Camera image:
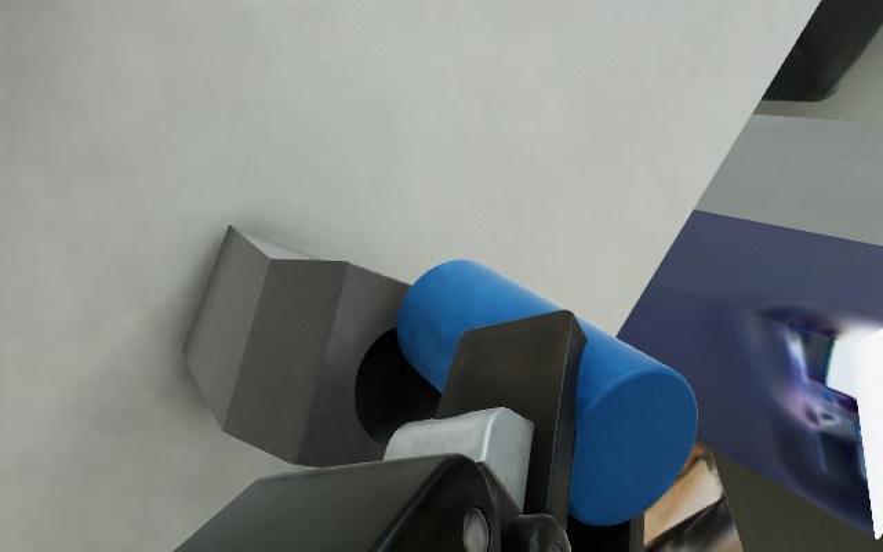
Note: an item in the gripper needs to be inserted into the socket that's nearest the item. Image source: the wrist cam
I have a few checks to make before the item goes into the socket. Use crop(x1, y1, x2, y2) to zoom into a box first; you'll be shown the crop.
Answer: crop(240, 2, 790, 552)
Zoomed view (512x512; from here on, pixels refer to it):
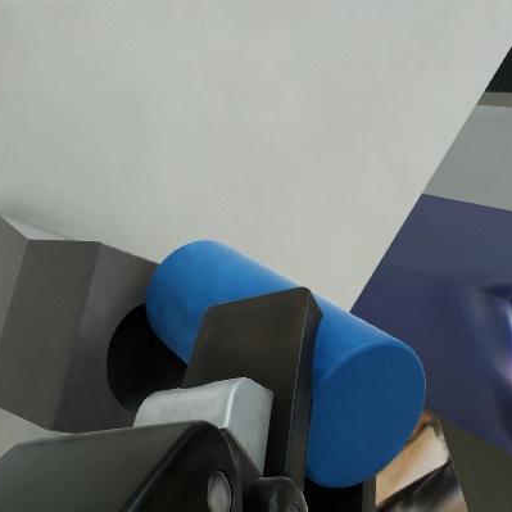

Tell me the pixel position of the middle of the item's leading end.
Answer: (197, 294)

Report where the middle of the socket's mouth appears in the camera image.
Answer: (156, 358)

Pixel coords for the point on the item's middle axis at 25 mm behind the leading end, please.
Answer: (253, 334)

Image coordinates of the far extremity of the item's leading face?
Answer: (242, 306)

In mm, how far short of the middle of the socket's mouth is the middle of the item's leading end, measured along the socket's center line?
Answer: 9.6 mm

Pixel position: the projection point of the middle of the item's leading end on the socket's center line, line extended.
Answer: (180, 364)

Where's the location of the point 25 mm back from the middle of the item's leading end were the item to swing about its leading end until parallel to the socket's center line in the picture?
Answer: (274, 303)

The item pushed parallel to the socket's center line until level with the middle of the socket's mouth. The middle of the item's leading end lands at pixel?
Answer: (172, 291)

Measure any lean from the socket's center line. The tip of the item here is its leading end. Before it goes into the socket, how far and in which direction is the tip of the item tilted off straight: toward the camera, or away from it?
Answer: 8° away from the camera

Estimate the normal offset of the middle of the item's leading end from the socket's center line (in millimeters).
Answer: 17.6
